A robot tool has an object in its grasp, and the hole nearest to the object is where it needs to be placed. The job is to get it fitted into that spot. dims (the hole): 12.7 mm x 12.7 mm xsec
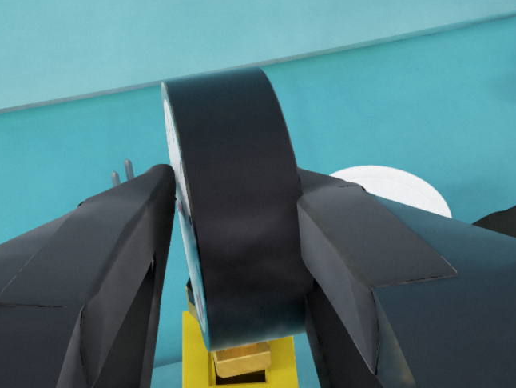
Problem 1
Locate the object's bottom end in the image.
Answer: (239, 354)
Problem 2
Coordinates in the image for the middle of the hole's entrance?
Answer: (238, 356)
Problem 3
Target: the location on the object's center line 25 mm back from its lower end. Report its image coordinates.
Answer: (235, 287)
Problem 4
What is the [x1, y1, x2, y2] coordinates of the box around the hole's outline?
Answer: [209, 329, 269, 384]
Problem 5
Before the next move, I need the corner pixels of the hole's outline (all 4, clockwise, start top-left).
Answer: (209, 332), (264, 329), (269, 381), (211, 384)
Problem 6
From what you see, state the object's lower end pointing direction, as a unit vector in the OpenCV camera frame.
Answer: [0.05, 0.76, 0.65]
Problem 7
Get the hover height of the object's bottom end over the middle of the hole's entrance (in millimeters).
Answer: 4.2 mm
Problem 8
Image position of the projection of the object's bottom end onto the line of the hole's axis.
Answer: (237, 346)
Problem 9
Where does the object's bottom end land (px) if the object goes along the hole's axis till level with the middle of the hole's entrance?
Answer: (239, 363)
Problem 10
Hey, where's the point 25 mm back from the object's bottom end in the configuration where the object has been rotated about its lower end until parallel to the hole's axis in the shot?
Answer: (234, 290)
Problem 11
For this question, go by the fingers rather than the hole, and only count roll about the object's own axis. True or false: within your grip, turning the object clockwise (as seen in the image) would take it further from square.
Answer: False
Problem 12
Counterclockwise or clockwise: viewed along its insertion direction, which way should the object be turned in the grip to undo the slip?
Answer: It should be turned clockwise in the grip.
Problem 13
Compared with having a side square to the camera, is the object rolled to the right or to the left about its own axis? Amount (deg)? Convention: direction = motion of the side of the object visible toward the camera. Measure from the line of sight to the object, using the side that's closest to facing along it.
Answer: right, 9 degrees
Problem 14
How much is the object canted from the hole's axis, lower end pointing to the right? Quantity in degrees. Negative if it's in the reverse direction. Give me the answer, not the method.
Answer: -1
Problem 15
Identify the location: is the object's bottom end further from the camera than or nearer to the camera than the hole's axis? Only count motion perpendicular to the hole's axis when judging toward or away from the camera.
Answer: nearer
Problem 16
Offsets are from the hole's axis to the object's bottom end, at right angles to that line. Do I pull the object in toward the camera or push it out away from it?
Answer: Push it out away from the camera, 1.9 mm.
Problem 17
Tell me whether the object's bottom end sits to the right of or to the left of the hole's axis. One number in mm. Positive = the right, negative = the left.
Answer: 0.2
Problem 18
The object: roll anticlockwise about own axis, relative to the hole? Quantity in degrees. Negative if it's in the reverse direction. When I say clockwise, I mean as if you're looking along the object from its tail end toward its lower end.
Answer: 9
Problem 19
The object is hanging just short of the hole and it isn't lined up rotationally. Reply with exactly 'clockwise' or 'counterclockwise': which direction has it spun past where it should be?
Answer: counterclockwise
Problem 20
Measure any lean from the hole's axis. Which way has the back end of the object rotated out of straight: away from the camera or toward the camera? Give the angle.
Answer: Away from the camera, 2°
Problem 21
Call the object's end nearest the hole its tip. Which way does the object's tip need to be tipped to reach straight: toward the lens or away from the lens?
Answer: Away from the lens, by 2°.
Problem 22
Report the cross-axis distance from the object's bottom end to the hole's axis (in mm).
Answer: 1.9 mm
